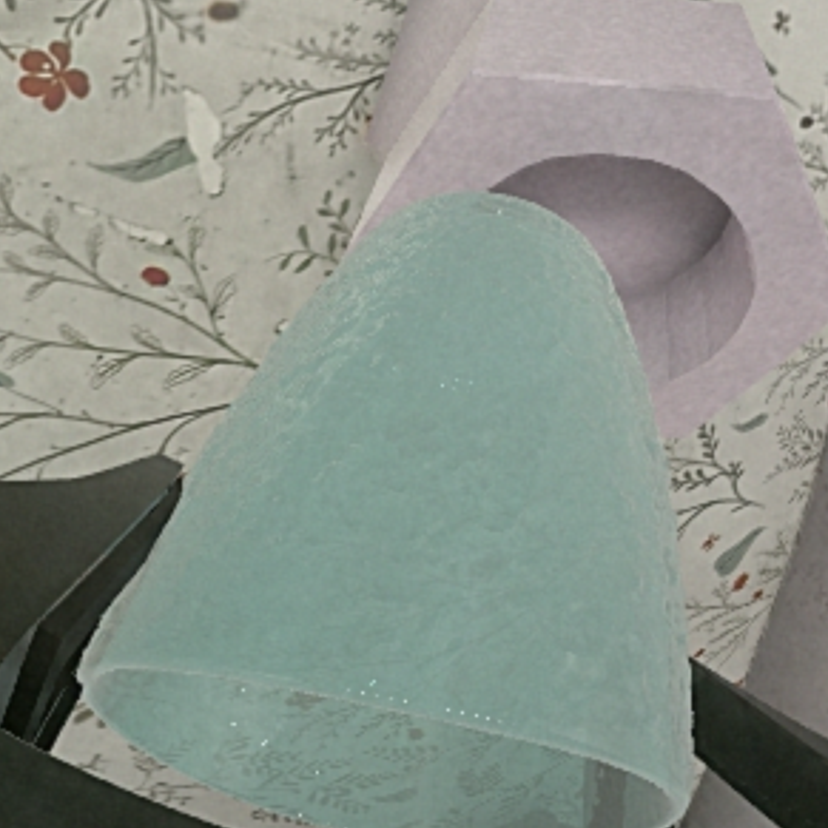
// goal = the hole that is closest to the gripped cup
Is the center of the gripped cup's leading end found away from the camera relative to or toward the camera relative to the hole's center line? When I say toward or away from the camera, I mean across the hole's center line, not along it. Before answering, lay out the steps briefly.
Leading end at (481, 295), hole at (598, 288)
Gap along the axis ≈ 13.8 mm
Pushed straight in, it lands at (490, 252)
Its miss has a component of 23.0 px toward the camera
Scale that way ≈ 3.51 px/mm
Offset = 23.0 / 3.51 = 6.6 mm
=> Toward
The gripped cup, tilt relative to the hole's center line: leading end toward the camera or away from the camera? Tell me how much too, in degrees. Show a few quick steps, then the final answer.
If it were straight, the gripped cup would be seen about 43° from end-on
It's seen about 41° from end-on
Its tail end leans 43 - 41 = 2° toward the camera, so its leading end points away from the camera
=> 2° away
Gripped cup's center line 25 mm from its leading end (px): (463, 385)
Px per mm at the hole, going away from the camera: 3.4
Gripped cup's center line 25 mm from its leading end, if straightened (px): (461, 386)
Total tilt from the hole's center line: 2°
